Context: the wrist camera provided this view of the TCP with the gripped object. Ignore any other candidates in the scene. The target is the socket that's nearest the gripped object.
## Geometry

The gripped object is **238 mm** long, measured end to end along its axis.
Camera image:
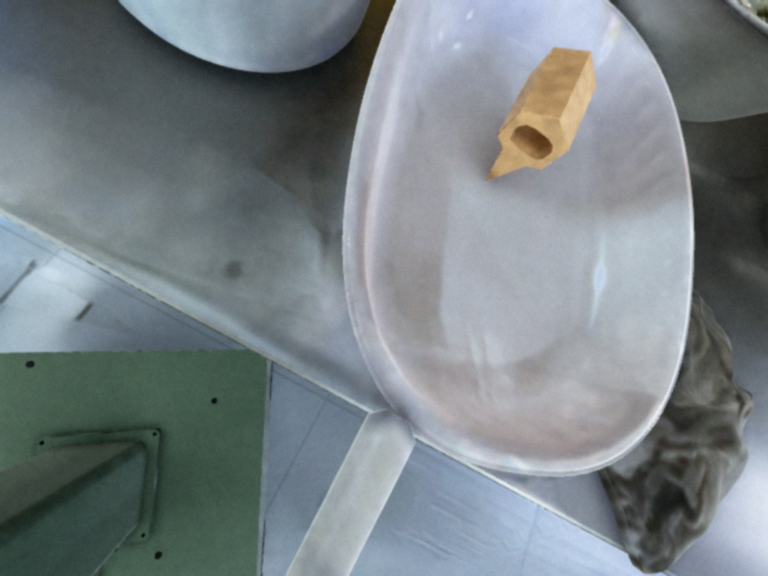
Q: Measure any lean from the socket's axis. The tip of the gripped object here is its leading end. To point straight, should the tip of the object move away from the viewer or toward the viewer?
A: away
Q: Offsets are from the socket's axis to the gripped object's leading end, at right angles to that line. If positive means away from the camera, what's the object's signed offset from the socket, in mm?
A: -8 mm
